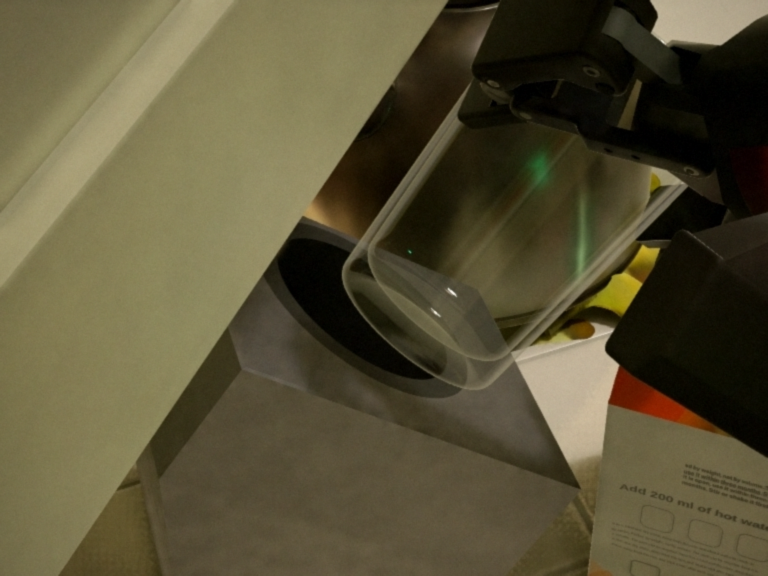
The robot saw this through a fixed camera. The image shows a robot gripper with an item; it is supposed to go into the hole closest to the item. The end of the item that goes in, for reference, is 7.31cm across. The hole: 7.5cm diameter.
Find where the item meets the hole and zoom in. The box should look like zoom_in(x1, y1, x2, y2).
zoom_in(140, 80, 610, 550)
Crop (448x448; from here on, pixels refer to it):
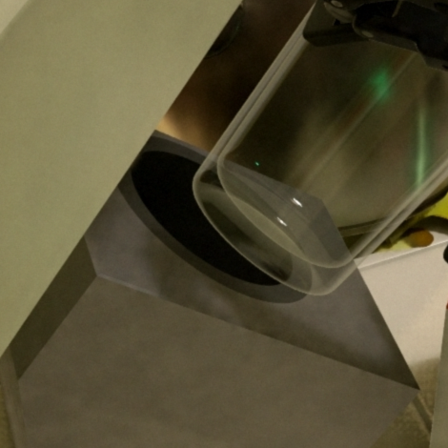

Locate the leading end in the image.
(259, 238)

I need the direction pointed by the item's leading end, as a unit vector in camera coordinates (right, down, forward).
[-0.61, 0.74, 0.28]

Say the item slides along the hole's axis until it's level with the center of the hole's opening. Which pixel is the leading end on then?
(249, 250)

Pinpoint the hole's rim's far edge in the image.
(236, 188)

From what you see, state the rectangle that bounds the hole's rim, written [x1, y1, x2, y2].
[130, 150, 292, 285]

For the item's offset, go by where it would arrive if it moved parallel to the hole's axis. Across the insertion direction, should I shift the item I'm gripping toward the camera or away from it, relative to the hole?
I should shift it away from the camera.

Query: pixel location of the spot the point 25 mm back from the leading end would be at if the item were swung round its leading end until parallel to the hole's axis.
(297, 190)

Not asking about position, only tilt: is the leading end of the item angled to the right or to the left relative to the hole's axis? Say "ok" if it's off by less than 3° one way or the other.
ok

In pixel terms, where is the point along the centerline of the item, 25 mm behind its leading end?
(300, 189)

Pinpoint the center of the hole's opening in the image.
(213, 216)

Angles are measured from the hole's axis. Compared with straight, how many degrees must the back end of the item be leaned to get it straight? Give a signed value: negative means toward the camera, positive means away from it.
-6°
